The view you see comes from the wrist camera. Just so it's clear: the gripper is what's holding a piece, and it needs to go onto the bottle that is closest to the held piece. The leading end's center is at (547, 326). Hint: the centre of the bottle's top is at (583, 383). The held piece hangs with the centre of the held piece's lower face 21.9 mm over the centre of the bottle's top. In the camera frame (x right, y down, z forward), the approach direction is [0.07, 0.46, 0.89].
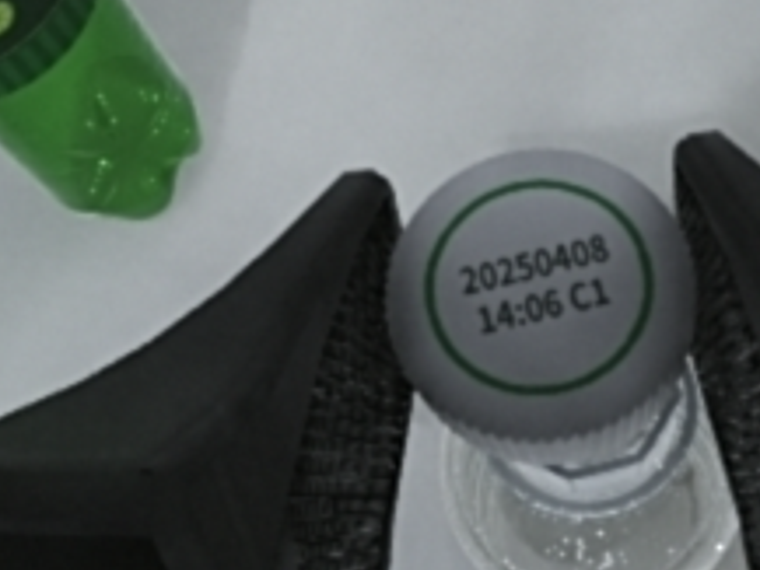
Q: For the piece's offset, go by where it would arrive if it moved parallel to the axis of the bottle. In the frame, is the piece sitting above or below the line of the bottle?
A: Above
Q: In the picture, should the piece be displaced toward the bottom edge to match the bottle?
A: Yes
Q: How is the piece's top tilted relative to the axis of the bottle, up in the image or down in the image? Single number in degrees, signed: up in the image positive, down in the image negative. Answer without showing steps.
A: 0
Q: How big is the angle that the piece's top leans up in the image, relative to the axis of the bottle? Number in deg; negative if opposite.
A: 0
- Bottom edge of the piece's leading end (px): (547, 467)
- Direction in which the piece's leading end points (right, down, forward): [0.07, 0.46, 0.89]
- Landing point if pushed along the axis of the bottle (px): (558, 374)
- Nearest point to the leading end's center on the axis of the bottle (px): (577, 335)
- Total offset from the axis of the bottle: 3.4 mm
